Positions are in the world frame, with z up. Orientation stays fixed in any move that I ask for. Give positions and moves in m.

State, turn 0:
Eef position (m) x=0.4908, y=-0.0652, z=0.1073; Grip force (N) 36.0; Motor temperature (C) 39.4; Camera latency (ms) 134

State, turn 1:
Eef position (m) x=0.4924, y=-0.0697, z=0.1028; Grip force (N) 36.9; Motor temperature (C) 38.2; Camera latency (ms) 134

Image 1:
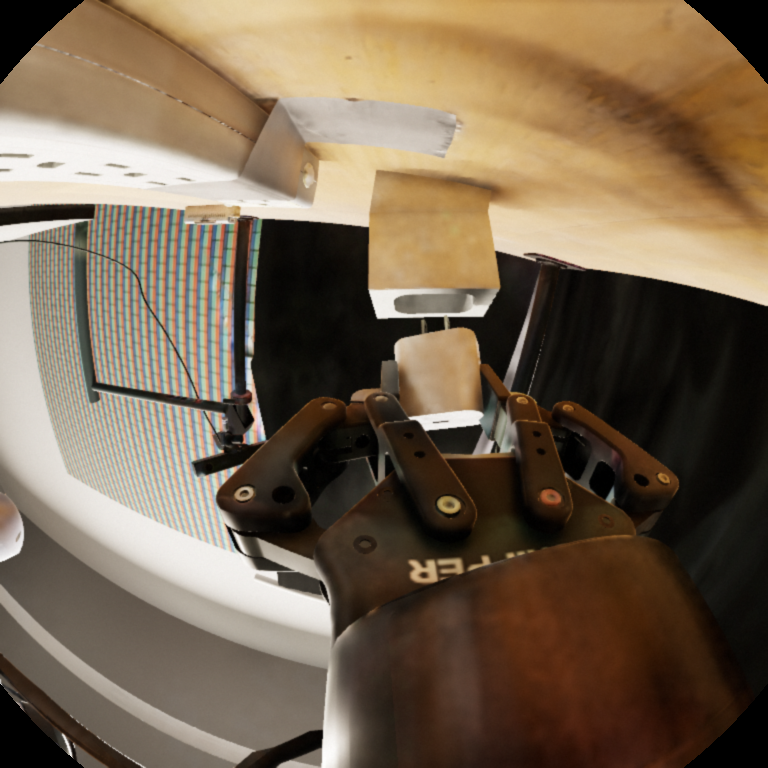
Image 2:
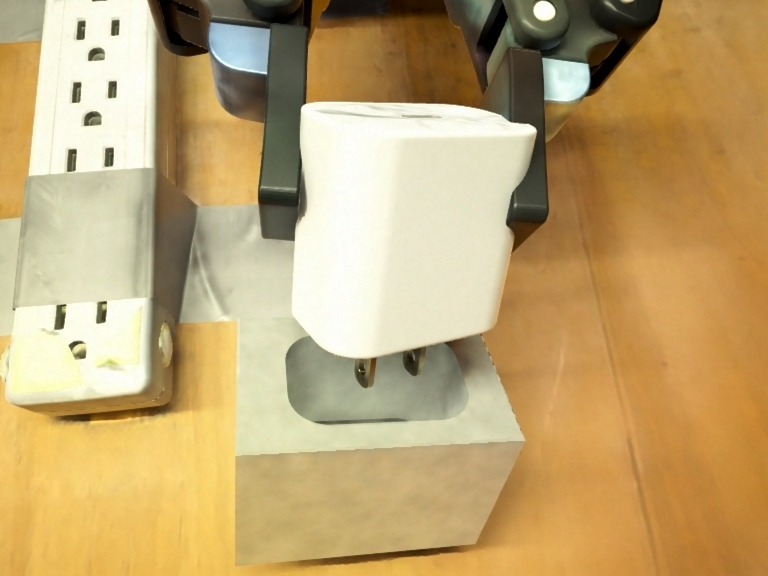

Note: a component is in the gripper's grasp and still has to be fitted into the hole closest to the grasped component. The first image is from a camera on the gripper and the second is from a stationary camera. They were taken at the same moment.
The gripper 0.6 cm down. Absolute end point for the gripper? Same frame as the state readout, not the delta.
x=0.4924, y=-0.0697, z=0.0968
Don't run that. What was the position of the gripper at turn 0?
x=0.4908, y=-0.0652, z=0.1073
